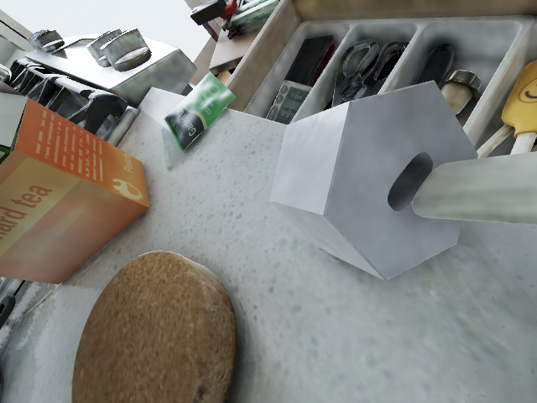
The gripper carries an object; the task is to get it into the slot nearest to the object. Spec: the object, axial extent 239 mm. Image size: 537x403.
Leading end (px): (425, 189)
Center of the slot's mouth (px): (410, 181)
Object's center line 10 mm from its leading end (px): (461, 188)
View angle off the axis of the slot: 47.9°
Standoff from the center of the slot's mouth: 7.5 mm
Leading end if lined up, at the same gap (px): (432, 182)
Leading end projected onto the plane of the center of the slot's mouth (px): (404, 188)
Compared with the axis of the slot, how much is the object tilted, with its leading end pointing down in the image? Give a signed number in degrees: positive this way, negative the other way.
5.2
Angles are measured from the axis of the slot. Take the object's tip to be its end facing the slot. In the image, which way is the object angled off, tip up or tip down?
Tip down
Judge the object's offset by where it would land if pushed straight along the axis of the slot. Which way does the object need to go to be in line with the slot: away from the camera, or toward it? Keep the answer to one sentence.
It needs to go away from the camera.
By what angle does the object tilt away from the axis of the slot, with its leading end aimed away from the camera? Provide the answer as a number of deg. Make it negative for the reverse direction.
1.4
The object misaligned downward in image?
Yes
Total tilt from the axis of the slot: 5.4°
